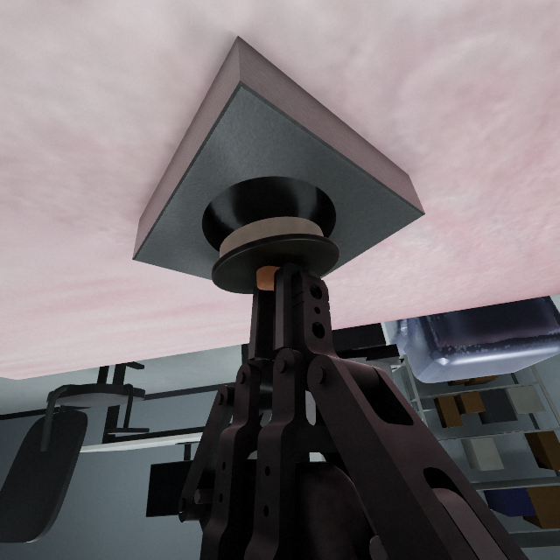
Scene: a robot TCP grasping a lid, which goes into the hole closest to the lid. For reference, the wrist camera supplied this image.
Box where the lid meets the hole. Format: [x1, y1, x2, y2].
[160, 90, 380, 310]
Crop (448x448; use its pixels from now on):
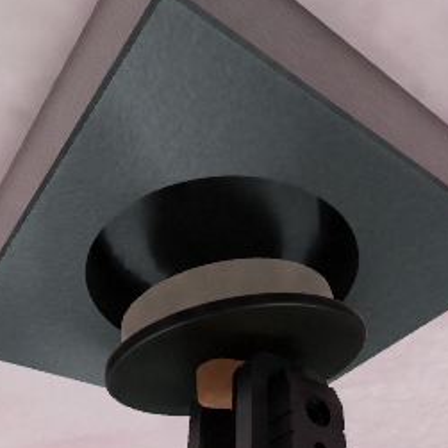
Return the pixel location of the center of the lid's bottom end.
[227, 316]
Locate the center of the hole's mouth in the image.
[224, 282]
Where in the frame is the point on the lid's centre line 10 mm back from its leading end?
[235, 355]
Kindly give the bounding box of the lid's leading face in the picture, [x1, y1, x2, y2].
[120, 256, 330, 362]
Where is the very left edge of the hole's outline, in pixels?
[89, 295]
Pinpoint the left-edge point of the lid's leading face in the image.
[122, 336]
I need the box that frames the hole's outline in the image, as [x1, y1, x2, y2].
[85, 176, 358, 355]
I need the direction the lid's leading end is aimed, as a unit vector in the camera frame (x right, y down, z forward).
[-0.19, -0.92, 0.35]
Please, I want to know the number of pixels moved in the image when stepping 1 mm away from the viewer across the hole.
2.8
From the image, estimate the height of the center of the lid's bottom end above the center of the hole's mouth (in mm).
4.5 mm
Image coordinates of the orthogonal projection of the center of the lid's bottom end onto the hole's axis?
[225, 298]
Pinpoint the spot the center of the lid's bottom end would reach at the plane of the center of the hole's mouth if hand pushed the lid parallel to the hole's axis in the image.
[225, 301]
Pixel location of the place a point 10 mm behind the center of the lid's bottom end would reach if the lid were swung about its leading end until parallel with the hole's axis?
[230, 353]
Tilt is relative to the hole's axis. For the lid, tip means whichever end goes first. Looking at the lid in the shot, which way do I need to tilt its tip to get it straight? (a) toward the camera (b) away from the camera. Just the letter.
b
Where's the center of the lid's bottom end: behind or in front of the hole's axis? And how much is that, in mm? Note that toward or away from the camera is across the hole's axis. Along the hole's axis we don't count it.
Behind, 7.0 mm
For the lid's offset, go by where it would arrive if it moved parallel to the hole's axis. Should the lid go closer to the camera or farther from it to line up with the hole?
Closer
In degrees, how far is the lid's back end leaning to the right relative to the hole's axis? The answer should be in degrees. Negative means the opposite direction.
5.5
